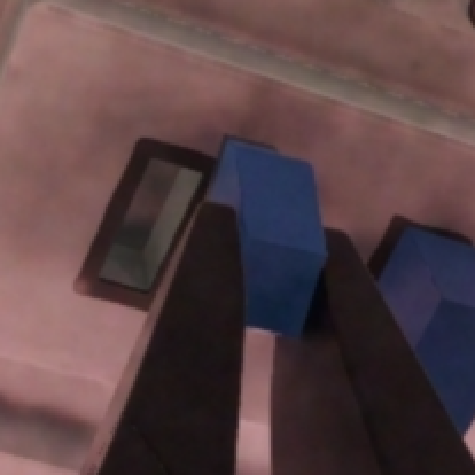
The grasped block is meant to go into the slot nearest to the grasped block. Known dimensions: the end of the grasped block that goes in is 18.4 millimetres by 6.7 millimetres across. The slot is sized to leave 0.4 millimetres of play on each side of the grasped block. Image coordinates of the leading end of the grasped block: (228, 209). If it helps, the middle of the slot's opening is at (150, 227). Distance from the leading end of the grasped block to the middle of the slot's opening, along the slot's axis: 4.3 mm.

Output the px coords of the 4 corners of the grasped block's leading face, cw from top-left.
(224, 133), (275, 146), (232, 282), (182, 271)

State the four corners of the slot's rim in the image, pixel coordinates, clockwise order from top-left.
(150, 156), (206, 173), (149, 295), (95, 280)

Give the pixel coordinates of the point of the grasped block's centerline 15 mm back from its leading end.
(253, 252)

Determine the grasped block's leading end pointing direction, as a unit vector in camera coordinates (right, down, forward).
[-0.11, -0.24, 0.96]

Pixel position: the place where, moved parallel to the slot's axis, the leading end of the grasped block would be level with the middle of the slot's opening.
(223, 191)

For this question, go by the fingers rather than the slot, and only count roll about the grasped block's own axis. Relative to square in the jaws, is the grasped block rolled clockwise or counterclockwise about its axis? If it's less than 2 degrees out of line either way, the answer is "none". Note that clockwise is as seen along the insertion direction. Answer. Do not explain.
none

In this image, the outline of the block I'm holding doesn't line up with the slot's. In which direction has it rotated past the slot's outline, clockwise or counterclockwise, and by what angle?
Counterclockwise, 4.5°.

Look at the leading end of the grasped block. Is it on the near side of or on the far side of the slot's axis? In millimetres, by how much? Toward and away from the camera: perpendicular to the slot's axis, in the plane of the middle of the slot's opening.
near side, 3.1 mm

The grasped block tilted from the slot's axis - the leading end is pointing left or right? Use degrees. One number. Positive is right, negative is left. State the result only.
-5.2

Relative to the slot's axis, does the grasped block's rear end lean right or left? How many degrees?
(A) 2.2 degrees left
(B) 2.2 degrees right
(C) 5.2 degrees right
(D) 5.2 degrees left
C

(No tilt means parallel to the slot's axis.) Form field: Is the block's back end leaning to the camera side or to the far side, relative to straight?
The back end leans 10.7° to the camera side.

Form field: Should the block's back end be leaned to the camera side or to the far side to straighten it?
The back end should be leaned 10.7° to the far side.
